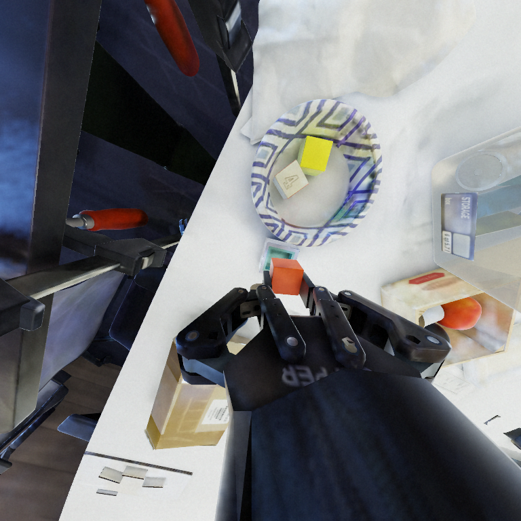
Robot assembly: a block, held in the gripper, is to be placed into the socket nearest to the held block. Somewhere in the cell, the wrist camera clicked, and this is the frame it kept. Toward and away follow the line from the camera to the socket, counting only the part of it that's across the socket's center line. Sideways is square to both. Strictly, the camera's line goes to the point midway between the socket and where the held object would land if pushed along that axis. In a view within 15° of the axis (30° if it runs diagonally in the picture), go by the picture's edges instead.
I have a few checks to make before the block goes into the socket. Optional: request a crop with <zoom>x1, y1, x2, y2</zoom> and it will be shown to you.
<zoom>230, 210, 330, 310</zoom>
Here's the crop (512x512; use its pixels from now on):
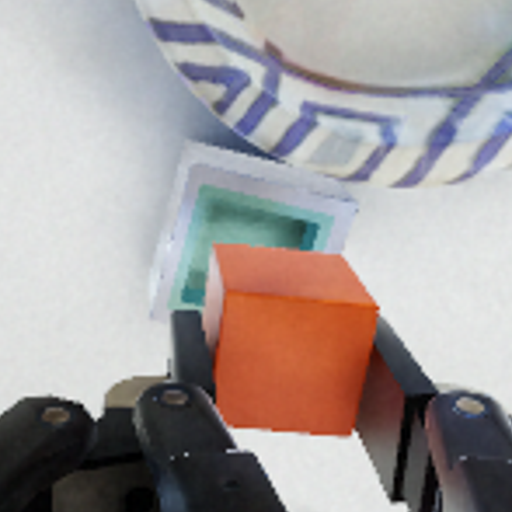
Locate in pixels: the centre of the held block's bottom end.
(268, 307)
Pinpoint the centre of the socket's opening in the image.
(249, 263)
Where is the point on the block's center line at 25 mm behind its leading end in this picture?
(286, 355)
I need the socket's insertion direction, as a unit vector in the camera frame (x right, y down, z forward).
[-0.01, -0.32, 0.95]
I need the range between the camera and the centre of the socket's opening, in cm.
21.2 cm
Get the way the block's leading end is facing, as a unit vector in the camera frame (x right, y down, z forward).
[-0.01, -0.32, 0.95]
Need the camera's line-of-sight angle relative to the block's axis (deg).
24 degrees
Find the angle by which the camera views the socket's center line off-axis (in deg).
20 degrees
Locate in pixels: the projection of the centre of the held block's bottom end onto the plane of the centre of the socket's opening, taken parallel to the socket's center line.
(251, 262)
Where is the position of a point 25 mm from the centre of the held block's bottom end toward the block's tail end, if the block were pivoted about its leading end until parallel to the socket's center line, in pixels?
(286, 354)
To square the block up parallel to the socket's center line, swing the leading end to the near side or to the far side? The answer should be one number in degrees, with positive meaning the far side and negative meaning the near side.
0
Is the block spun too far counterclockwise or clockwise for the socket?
Counterclockwise
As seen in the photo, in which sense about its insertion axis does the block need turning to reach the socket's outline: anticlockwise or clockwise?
clockwise
